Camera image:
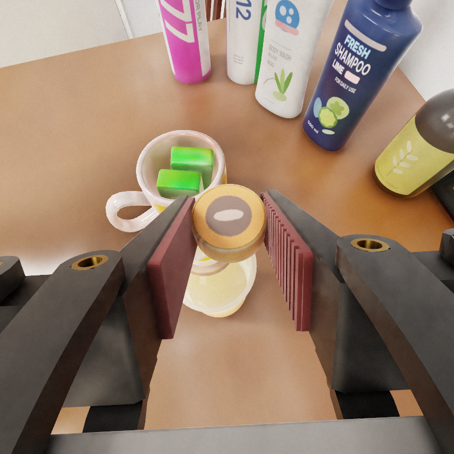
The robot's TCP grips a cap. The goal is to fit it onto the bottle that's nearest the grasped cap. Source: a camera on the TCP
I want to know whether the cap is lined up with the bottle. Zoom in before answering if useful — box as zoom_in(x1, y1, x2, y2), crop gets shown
zoom_in(130, 140, 310, 320)
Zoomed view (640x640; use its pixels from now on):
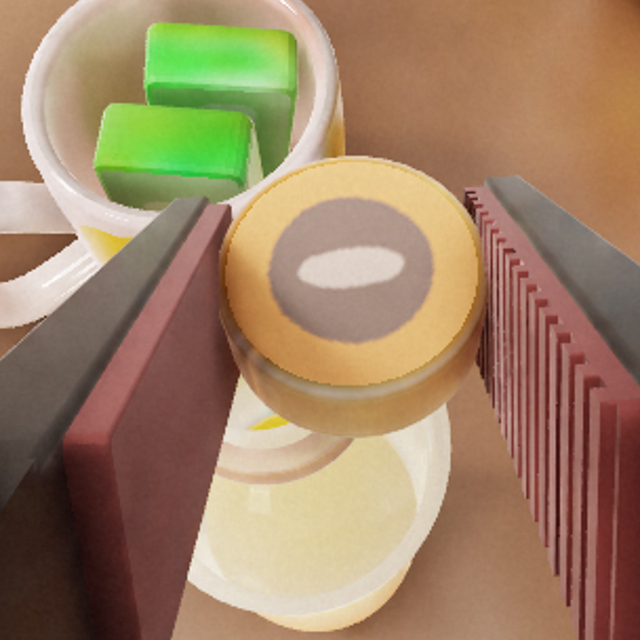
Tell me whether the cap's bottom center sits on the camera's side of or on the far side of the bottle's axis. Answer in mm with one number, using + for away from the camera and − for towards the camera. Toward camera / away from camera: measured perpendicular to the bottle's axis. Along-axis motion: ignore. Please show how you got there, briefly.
Bottom at x=354, y=317, bottle at x=263, y=366
Gap along the axis ≈ 25.8 mm
Pushed straight on, it lands at x=356, y=375
Its miss has a component of 26.2 px towards the camera
Scale that way ≈ 6.17 px/mm
Offset = 26.2 / 6.17 = 4.2 mm
Final answer: -4.2
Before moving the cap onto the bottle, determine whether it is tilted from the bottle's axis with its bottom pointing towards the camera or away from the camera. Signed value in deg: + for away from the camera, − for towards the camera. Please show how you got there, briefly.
If it were straight, the cap would be seen about 20° from end-on
It's seen about 25° from end-on
Its back end leans 25 - 20 = 5° away from the camera, so its bottom points towards the camera
Final answer: -5
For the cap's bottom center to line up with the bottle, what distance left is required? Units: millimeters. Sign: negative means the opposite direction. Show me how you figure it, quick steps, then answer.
Bottom at x=354, y=317, bottle at x=263, y=366
Gap along the axis ≈ 25.8 mm
Pushed straight on, it lands at x=356, y=375
Its miss has a component of 89.7 px right
Scale that way ≈ 6.47 px/mm
Offset = 89.7 / 6.47 = 13.9 mm
Final answer: 13.9
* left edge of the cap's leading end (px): x=229, y=340
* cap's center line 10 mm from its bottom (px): x=352, y=281
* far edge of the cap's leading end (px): x=332, y=210
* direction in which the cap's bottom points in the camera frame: [0.04, 0.43, 0.90]
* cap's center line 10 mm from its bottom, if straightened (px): x=354, y=287
